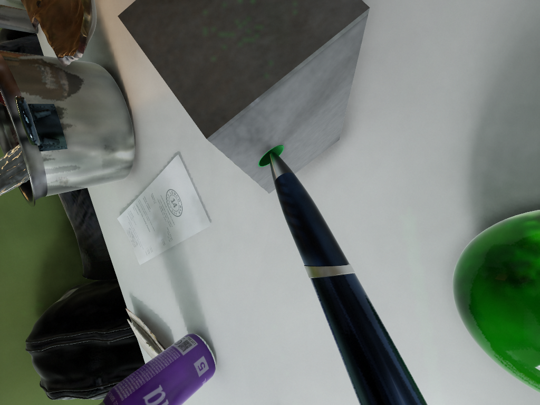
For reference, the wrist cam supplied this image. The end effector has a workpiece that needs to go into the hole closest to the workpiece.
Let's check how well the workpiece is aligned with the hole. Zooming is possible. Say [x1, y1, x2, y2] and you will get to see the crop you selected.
[200, 90, 340, 230]
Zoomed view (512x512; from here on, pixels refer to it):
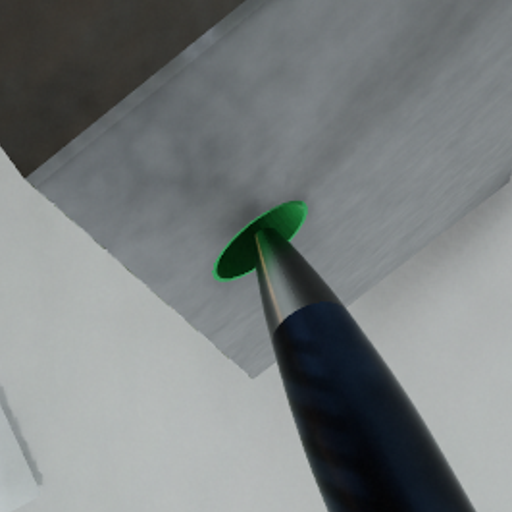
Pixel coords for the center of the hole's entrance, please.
x=260, y=242
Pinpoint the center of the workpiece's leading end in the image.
x=266, y=239
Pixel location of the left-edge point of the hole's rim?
x=218, y=276
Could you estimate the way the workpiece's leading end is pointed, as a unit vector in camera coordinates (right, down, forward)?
[-0.31, -0.76, 0.58]
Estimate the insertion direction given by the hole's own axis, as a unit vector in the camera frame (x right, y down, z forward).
[-0.58, -0.78, 0.21]
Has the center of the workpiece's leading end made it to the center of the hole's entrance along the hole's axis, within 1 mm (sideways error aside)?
Yes
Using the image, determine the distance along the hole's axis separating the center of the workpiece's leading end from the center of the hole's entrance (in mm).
0.9 mm
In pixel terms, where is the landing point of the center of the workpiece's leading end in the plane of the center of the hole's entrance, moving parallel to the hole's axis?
x=261, y=232
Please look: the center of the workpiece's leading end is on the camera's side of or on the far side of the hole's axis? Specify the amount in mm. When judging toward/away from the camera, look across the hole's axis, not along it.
Camera's side, 2.2 mm
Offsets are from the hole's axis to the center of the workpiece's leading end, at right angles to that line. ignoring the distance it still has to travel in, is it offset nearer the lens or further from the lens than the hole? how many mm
nearer the lens, 2.2 mm
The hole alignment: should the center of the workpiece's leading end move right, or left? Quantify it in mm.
Left, 0.7 mm
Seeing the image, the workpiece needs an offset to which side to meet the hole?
The left
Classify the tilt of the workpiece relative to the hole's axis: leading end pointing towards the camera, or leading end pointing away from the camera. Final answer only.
Away
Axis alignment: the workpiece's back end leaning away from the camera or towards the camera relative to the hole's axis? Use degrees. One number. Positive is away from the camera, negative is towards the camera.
-24.9
